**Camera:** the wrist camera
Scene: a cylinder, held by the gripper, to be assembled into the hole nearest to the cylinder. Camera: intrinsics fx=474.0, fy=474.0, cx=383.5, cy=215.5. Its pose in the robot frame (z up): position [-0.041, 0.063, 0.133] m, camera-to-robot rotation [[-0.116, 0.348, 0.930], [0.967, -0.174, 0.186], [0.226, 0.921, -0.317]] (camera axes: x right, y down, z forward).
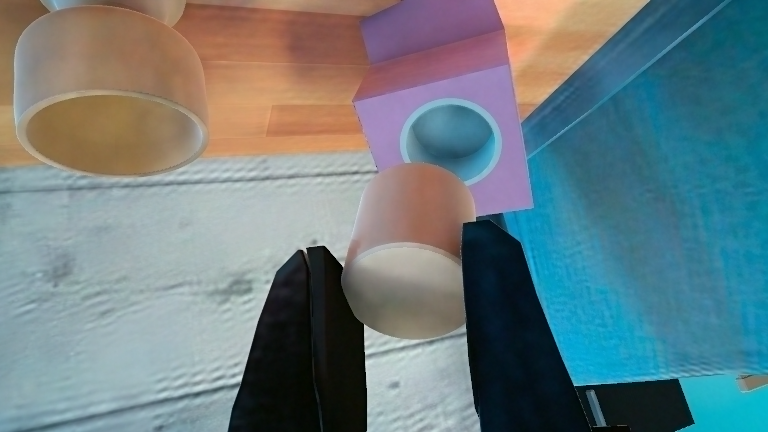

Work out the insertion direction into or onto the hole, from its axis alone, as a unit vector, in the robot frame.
[0.50, 0.41, -0.76]
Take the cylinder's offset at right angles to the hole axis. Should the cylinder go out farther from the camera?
Yes
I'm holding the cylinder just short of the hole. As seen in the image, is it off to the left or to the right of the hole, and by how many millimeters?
To the left, 6.7 mm
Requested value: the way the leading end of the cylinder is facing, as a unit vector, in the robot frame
[0.51, 0.36, -0.79]
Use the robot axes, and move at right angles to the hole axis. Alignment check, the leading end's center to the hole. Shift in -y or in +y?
+y
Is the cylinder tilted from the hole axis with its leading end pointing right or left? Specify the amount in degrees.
3.1° left
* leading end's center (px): (416, 211)
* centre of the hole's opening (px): (449, 146)
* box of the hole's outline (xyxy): [405, 104, 495, 183]
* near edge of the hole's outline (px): (456, 104)
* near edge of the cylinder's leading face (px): (422, 162)
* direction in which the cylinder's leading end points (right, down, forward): [0.11, -0.61, 0.79]
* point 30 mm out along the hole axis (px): (444, 196)
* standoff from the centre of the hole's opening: 46.8 mm
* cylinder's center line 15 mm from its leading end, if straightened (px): (409, 250)
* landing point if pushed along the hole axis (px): (432, 127)
